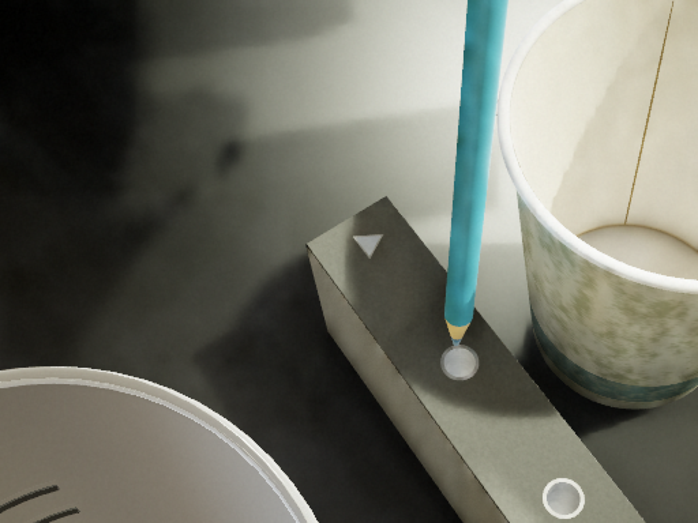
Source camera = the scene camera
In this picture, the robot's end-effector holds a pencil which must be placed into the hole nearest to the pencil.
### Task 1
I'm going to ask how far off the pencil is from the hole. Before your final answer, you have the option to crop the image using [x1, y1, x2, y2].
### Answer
[400, 270, 540, 410]
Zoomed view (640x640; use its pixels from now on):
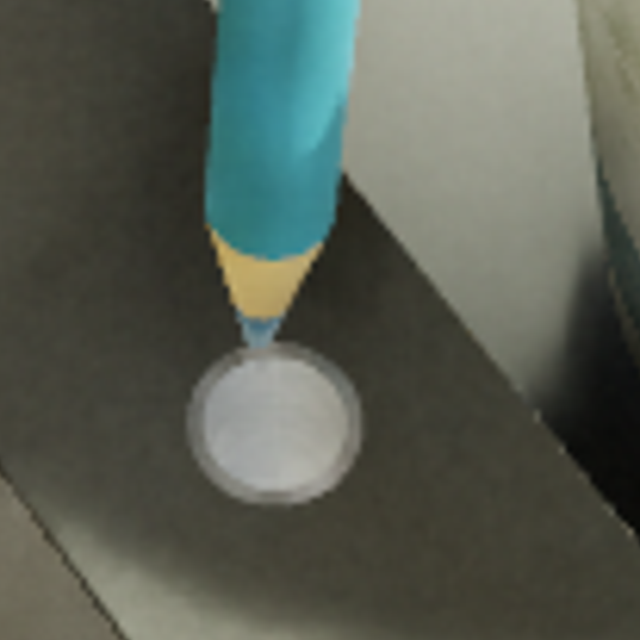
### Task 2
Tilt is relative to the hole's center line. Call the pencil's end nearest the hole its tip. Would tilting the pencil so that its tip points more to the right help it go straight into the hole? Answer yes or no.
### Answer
yes
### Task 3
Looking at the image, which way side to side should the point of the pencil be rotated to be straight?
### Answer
Right
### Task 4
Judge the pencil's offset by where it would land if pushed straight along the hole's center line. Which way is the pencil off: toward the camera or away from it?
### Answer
Away from the camera, 4 mm.
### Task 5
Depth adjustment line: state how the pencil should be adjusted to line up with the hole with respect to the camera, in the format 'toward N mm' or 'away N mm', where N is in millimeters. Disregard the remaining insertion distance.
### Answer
toward 4 mm
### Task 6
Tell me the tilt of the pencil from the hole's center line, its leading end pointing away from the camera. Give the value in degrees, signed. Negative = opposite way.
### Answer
-8
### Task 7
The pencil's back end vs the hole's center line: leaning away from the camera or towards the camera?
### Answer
Away
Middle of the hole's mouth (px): (274, 423)
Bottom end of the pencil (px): (257, 342)
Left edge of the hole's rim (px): (203, 422)
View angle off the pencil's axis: 31°
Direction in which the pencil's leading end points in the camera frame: [0.03, 0.58, 0.82]
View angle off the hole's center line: 22°
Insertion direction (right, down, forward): [0.09, 0.46, 0.88]
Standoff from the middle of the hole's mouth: 2 mm
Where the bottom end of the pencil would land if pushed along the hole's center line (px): (257, 359)
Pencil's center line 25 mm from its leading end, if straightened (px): (257, 155)
